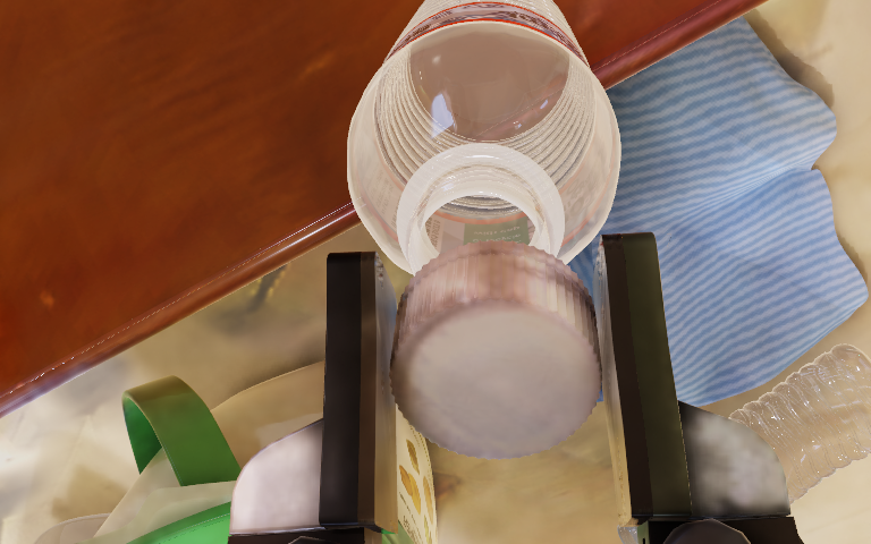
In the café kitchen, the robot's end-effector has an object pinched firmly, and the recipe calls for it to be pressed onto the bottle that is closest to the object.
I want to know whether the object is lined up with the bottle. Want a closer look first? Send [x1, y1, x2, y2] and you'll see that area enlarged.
[350, 50, 730, 430]
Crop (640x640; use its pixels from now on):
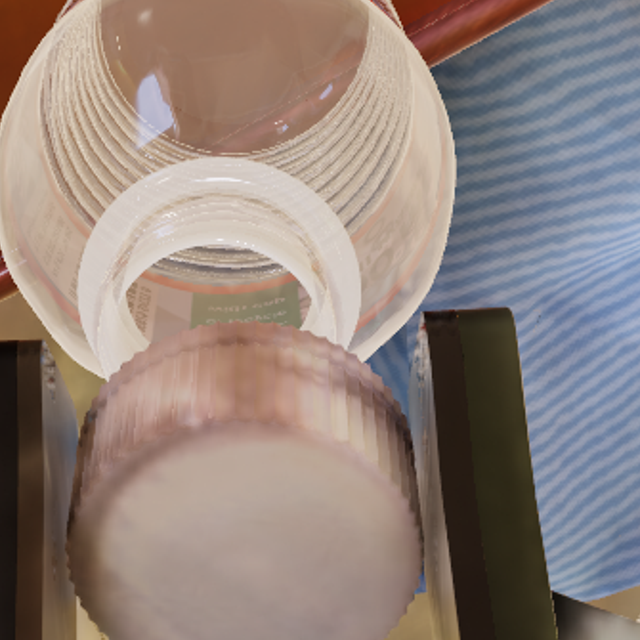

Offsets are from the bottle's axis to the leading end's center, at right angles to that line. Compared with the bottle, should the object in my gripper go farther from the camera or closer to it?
It should go closer to the camera.

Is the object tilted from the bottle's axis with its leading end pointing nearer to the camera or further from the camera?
nearer

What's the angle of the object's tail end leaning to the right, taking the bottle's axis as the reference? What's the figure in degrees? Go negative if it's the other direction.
0

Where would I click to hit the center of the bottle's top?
[216, 344]

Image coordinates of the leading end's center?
[244, 461]

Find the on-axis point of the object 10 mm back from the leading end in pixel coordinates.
[243, 529]

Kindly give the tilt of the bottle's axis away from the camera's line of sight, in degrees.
22 deg

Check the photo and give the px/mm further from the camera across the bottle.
8.9

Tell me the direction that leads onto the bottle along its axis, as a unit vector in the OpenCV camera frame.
[0.06, -0.40, 0.91]

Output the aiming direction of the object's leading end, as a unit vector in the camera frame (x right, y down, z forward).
[0.06, -0.53, 0.85]

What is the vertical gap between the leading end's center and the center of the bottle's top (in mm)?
21.3 mm

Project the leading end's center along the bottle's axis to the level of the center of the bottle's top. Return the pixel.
[243, 368]

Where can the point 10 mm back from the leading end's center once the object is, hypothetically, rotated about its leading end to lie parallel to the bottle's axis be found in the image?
[244, 515]
